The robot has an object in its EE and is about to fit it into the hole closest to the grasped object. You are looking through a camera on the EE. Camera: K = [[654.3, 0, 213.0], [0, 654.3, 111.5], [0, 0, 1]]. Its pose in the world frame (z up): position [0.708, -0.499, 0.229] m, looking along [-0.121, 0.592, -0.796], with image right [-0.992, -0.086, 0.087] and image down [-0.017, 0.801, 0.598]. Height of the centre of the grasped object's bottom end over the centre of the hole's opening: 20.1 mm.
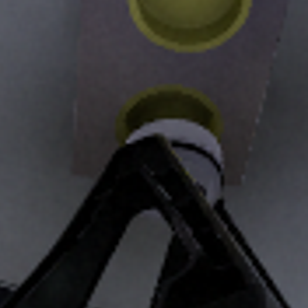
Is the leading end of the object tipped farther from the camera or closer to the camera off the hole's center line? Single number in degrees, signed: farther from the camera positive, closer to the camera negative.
-1

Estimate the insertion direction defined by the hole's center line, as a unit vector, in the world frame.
[0.00, 0.00, -1.00]

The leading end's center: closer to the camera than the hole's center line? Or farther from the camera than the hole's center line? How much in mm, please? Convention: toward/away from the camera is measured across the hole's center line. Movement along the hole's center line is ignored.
Closer, 6.3 mm

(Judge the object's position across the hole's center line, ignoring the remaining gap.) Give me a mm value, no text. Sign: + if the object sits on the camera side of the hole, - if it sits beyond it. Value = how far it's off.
6.3

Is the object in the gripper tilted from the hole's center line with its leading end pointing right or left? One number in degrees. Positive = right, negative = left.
1

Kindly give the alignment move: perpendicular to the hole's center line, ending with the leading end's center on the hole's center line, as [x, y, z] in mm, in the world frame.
[-0.3, 6.3, 0.0]
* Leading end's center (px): (171, 156)
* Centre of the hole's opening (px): (169, 129)
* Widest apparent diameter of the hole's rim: 93 px
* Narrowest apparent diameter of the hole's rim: 72 px
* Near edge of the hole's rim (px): (167, 91)
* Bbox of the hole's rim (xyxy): [122, 91, 215, 164]
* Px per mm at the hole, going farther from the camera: 2.6
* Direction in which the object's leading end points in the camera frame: [-0.06, -0.61, 0.79]
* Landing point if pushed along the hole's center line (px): (169, 112)
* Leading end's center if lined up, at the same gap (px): (171, 174)
